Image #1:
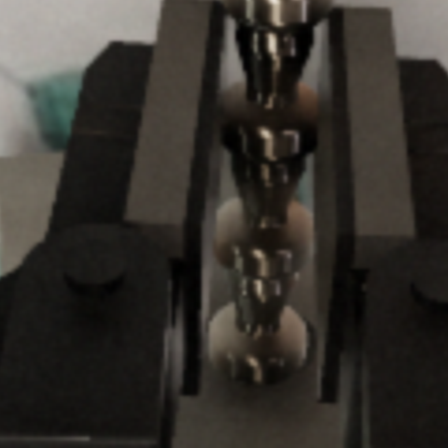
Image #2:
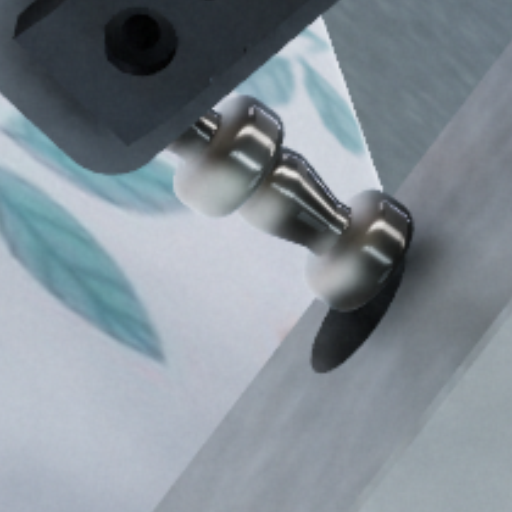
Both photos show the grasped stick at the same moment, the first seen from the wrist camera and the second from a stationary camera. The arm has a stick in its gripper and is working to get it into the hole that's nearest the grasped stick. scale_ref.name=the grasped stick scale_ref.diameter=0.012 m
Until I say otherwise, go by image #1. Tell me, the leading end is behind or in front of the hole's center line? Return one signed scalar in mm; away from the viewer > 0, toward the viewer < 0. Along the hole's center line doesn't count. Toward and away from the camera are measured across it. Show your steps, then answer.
Image #1: leading end at [256, 359], hole at [262, 341]
Image #2: leading end at [381, 266], hole at [357, 309]
Let g be the gap along the axis, d the offset away from image #1's camera, and s the offset to the right in image #1
s ≈ -0.6 mm
In image #1 it looks -2.3 mm out along the axis: 0.77 g + 0.63 d = -2.3
In image #2 it looks -4.7 mm across the axis (down is positive): 0.92 d - 0.38 s = -4.7
Solving: g = 1.4 mm, d = -5.4 mm
Answer: -5.4
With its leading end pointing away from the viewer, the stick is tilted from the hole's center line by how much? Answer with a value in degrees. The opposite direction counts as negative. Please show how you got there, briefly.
If it were straight, the stick would be seen about 50° from end-on
It's seen about 49° from end-on
Its back end leans 50 - 49 = 1° toward the viewer, so its leading end points away from the viewer
Answer: 1
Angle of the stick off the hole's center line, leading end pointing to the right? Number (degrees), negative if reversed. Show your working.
Leading end at [256, 359]
30 mm back along its center line: [268, 152]
If it were straight, that would be at [264, 151]
The difference has a component of 3.3 px to the right
At about 9.04 px/mm, that's 3.3 / 9.04 = 0.4 mm
Its back end leans asin(0.4 / 30) = 1° that way, so its leading end points to the left
Answer: -1
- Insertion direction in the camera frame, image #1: [-0.05, 0.84, 0.54]
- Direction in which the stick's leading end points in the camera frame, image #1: [-0.06, 0.83, 0.55]
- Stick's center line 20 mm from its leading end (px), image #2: [216, 148]
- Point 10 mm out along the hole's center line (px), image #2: [276, 253]
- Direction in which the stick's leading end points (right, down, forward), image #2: [0.77, 0.55, 0.32]
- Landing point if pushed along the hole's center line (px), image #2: [392, 274]
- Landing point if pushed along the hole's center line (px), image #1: [256, 368]
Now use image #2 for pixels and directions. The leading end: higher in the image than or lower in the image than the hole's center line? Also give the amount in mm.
Higher, 4.7 mm
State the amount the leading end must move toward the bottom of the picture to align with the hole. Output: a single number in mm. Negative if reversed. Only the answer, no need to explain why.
4.7
